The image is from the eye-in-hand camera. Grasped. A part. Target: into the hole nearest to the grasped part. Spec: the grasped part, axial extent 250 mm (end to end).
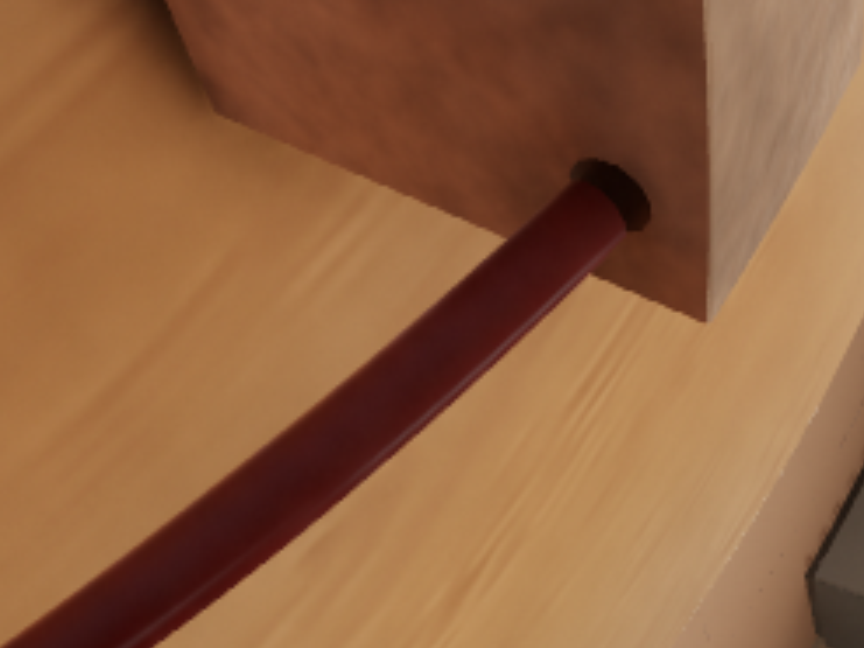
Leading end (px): (595, 212)
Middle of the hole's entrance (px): (609, 195)
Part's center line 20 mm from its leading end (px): (416, 377)
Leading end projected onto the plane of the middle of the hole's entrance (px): (610, 192)
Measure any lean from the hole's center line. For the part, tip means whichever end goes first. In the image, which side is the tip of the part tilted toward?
Right
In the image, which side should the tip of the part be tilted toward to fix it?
Left
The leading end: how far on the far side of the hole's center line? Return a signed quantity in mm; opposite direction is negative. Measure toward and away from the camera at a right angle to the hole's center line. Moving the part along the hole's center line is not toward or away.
-0.4
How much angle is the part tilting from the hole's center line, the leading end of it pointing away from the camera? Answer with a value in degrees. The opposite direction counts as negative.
-5
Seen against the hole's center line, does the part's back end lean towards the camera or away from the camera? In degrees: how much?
5 degrees away
